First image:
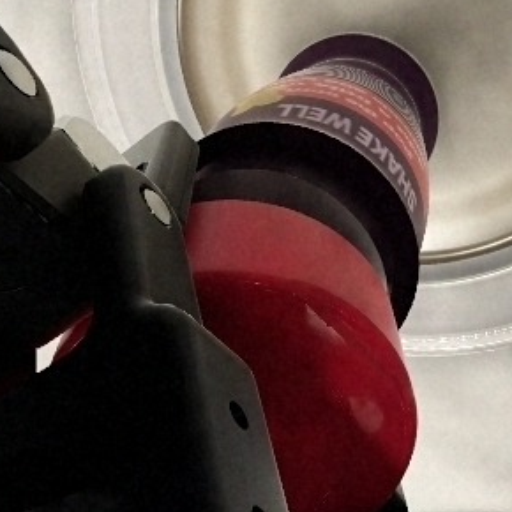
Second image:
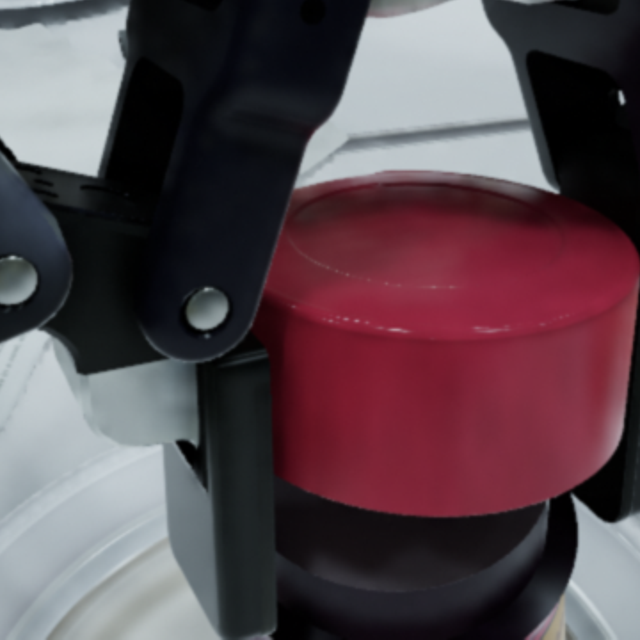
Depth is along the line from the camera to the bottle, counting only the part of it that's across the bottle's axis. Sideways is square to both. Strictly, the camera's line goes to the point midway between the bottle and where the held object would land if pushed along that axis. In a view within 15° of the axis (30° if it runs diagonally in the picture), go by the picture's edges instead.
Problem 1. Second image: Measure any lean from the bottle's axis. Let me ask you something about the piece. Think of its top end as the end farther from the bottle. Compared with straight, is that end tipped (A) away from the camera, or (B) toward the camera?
A

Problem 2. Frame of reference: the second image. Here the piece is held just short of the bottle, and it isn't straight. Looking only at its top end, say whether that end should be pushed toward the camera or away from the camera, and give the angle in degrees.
Toward the camera, 14°

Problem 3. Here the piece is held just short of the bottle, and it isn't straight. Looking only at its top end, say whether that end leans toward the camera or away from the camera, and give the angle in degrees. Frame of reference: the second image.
Away from the camera, 14°

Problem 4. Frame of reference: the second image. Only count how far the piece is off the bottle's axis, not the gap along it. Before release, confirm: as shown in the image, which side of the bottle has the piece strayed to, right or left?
Right

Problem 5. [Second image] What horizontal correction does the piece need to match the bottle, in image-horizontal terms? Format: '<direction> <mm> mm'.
left 3.5 mm

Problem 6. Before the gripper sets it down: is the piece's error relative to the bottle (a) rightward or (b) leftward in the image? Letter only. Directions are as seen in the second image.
a

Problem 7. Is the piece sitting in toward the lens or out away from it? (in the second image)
in

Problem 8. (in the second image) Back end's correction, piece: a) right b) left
b
